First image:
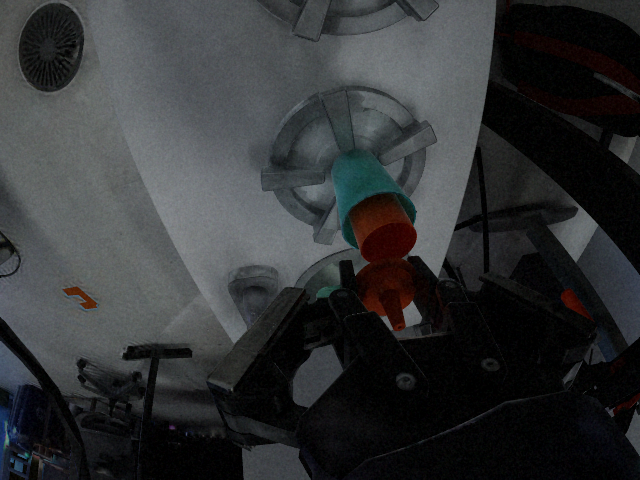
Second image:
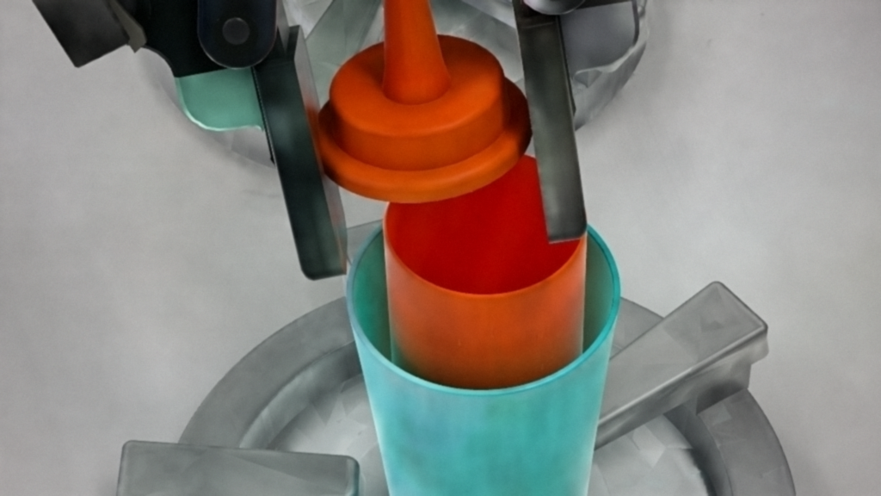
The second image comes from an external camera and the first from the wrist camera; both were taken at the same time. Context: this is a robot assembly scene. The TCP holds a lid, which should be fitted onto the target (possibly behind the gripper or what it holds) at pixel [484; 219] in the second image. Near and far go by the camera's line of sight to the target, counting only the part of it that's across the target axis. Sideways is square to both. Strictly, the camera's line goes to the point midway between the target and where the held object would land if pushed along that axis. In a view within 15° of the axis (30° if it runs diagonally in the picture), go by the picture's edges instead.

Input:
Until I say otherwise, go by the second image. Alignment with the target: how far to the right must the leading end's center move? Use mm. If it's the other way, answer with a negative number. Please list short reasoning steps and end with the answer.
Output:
Leading end at x=423, y=136, target at x=484, y=219
Gap along the axis ≈ 24.5 mm
Pushed straight on, it lands at x=429, y=237
Its miss has a component of 56.1 px to the left
Scale that way ≈ 5.84 px/mm
Offset = 56.1 / 5.84 = 9.6 mm
Final answer: 9.6

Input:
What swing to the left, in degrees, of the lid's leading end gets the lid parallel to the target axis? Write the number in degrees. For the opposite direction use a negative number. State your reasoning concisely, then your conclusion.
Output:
Leading end at x=423, y=136
20 mm back along its center line: x=410, y=32
If it were straight, that would be at x=417, y=44
The difference has a component of 6.9 px to the left
At about 6.43 px/mm, that's 6.9 / 6.43 = 1.1 mm
Its tail end leans asin(1.1 / 20) = 3° that way, so its leading end points to the right
Final answer: 3

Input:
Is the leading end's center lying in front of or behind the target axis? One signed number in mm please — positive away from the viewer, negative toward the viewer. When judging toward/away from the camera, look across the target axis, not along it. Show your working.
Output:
The second image: leading end at x=423, y=136, target at x=484, y=219
The first image: leading end at x=384, y=283, target at x=389, y=244
Let g be the gap along the axis, d the offset away from the second image's camera, and s the offset to the right in the second image
s ≈ -9.6 mm
In the second image it looks 13.8 mm out along the axis: 0.68 g + 0.73 d + 0.01 s = 13.8
In the first image it looks 17.9 mm out along the axis: 0.75 g - 0.59 d + 0.29 s = 17.9
Solving: g = 24.6 mm, d = -3.8 mm
Final answer: -3.8

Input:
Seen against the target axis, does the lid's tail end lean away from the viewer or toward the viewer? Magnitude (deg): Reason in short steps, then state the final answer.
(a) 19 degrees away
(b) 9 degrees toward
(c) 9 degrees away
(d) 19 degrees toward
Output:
If it were straight, the lid would be seen about 45° from end-on
It's seen about 54° from end-on
Its tail end leans 54 - 45 = 9° away from the viewer, so its leading end points toward the viewer
Final answer: c

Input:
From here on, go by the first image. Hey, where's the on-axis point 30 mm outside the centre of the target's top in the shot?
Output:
x=405, y=285

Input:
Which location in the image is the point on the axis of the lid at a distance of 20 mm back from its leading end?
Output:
x=394, y=311

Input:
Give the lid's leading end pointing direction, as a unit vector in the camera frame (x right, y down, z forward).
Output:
[-0.08, -0.57, 0.82]

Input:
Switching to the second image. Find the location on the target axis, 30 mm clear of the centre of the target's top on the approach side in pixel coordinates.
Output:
x=480, y=92

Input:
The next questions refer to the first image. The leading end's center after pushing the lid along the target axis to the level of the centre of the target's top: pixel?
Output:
x=372, y=250
